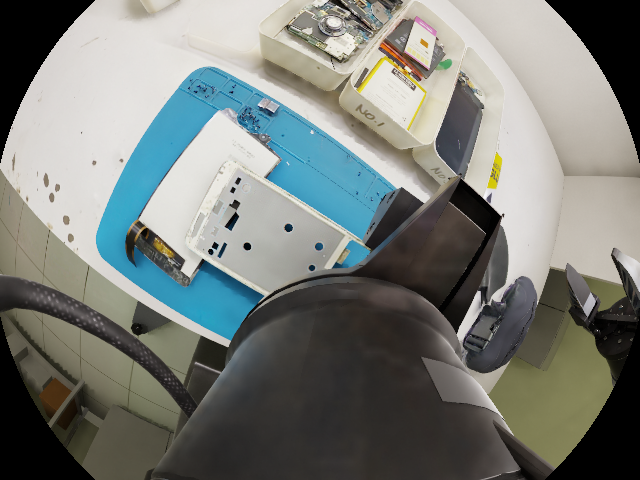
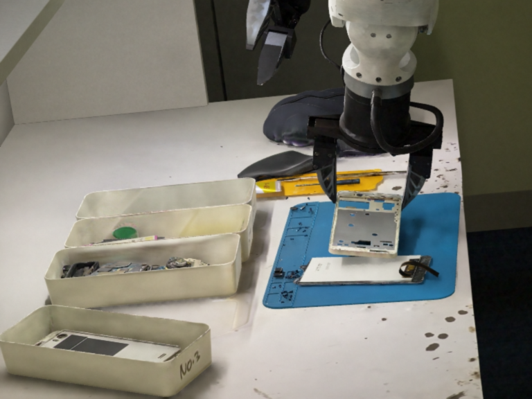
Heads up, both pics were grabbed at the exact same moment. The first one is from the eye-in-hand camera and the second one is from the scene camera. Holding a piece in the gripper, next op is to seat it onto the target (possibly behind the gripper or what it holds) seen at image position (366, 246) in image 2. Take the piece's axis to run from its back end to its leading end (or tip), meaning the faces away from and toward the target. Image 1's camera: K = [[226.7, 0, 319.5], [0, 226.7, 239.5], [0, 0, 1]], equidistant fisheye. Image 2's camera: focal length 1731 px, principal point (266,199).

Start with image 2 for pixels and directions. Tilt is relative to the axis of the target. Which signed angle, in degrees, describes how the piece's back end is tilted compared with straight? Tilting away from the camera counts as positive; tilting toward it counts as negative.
-6°

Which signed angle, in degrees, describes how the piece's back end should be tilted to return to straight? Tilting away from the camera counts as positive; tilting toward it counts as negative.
+6°

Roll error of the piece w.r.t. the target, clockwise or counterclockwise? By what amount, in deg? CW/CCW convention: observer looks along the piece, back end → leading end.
Counterclockwise, 1°

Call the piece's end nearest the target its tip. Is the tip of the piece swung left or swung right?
It's swung left.

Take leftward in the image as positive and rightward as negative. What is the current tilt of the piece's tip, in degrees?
9°

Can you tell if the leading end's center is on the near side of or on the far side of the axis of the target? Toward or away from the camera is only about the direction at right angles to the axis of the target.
Far side

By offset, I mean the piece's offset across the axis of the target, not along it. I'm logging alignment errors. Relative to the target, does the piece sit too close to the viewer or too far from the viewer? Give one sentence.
It sits too far from the viewer.

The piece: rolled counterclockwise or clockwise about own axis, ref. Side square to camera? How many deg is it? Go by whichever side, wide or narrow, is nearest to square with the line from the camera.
Clockwise, 2°

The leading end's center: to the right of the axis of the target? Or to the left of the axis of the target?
Right
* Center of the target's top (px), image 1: (274,240)
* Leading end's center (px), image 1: (288,253)
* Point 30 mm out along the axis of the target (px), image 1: (277,246)
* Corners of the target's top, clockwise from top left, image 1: (202,60), (444,233), (349,383), (91,249)
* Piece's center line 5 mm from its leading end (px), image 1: (287,255)
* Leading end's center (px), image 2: (366,225)
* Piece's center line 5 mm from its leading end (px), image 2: (366,221)
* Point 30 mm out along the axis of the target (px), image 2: (363,221)
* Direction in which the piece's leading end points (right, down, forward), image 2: [-0.03, 0.90, 0.44]
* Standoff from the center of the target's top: 20.7 mm
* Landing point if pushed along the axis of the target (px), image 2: (368,242)
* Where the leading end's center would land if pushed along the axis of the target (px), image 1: (284,248)
